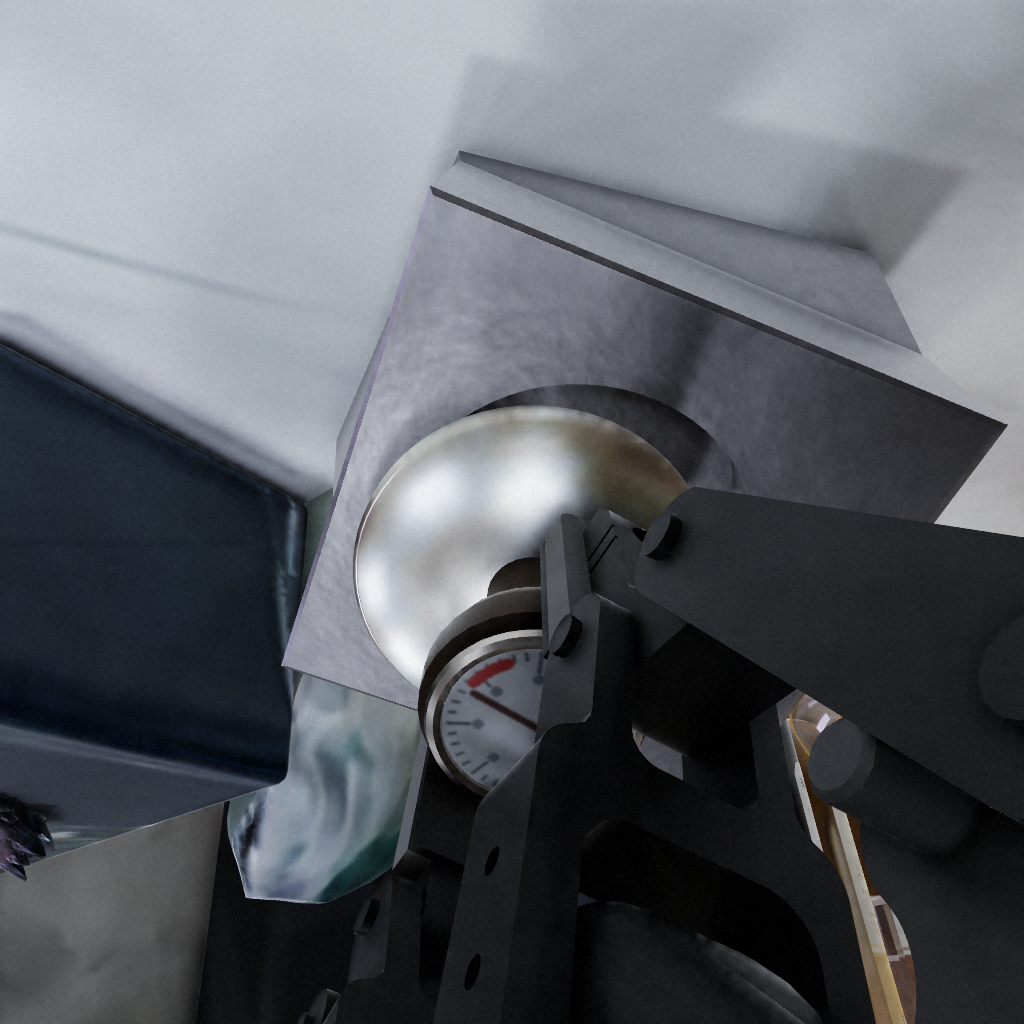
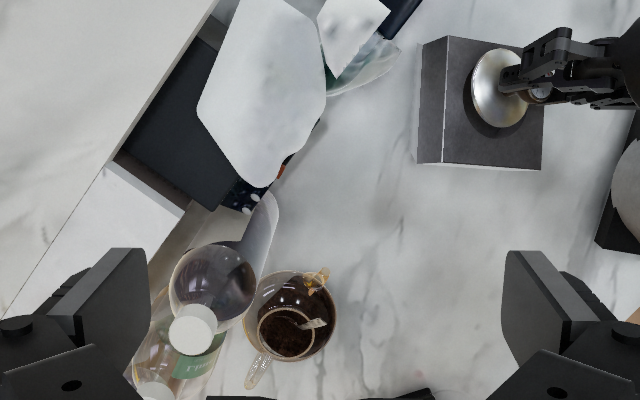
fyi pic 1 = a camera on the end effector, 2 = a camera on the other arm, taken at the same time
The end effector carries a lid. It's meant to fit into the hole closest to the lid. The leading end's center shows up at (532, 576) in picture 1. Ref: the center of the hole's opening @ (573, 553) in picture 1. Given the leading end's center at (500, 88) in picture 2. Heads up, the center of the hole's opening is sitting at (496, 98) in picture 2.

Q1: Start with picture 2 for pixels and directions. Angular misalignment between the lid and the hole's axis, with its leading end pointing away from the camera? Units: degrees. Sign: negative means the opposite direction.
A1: -5
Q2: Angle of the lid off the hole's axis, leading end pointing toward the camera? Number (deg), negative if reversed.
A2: 5
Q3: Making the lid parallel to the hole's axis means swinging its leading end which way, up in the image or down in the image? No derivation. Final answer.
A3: down
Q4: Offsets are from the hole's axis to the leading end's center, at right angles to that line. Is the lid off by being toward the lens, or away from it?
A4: Toward the lens, 0.8 mm.
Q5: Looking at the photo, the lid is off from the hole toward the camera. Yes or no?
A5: Yes
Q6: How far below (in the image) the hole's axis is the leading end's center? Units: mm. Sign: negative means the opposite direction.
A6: -8.5
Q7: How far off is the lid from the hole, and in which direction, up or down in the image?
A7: 8.5 mm up
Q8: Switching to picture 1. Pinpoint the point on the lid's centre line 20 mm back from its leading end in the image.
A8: (532, 628)
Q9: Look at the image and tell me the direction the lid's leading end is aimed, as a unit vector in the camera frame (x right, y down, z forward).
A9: [0.02, -0.40, 0.91]
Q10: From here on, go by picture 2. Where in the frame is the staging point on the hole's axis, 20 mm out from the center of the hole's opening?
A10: (510, 95)
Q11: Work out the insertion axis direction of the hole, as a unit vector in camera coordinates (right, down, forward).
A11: [-0.38, -0.03, 0.92]
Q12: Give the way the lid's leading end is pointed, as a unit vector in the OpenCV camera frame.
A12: [-0.47, -0.04, 0.88]
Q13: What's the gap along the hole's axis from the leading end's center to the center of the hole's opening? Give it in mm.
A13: 9.3 mm
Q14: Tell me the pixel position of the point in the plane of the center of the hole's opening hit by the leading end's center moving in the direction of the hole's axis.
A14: (494, 89)
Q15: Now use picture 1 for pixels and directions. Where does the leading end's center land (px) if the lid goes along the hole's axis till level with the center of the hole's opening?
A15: (533, 552)
